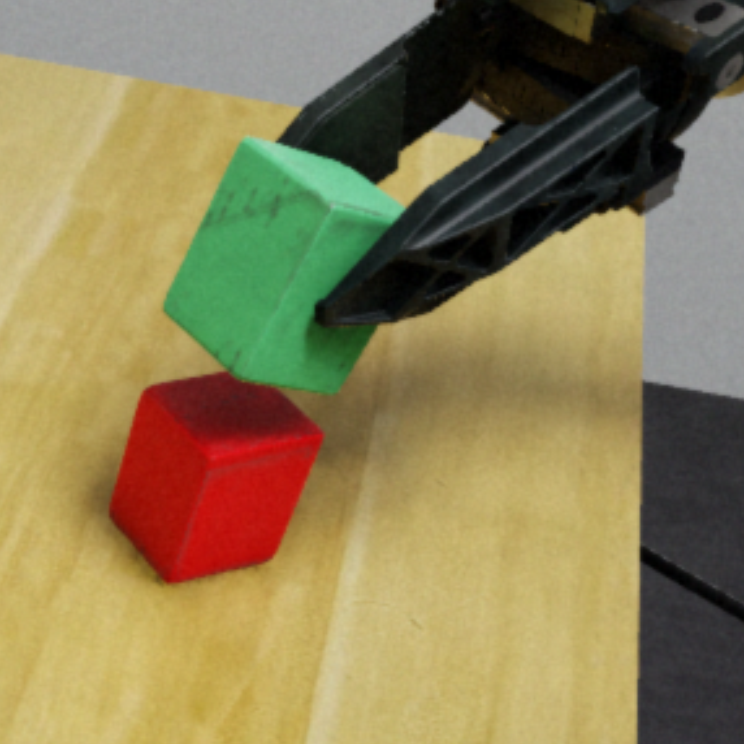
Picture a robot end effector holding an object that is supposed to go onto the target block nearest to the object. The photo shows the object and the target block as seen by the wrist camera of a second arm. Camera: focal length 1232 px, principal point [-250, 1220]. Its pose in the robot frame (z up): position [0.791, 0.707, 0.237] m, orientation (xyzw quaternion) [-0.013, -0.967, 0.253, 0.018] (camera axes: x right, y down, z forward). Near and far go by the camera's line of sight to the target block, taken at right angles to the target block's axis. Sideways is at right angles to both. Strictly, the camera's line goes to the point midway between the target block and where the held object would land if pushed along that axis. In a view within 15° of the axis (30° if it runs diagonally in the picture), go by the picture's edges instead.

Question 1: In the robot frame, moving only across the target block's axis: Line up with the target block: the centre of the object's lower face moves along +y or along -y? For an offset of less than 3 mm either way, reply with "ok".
-y

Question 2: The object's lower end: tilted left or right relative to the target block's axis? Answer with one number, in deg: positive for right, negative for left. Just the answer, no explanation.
-11

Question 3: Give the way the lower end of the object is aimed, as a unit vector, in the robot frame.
[0.25, 0.09, -0.96]

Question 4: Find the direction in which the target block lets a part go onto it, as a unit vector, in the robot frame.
[0.00, 0.00, -1.00]

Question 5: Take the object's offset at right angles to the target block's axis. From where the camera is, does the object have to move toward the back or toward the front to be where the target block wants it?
back

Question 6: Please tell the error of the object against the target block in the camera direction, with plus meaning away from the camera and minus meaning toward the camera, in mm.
-6.4 mm

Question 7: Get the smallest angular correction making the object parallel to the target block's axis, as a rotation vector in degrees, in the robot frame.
[-5, 15, 0]

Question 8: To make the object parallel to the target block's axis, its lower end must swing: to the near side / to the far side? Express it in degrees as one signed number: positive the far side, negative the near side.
11

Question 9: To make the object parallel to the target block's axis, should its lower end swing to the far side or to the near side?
far side
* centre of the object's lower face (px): [247, 354]
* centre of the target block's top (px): [233, 407]
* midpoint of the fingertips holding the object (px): [269, 278]
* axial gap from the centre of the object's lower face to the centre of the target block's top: 17.0 mm
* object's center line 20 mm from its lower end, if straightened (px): [275, 272]
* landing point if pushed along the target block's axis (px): [225, 417]
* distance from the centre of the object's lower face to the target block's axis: 6.6 mm
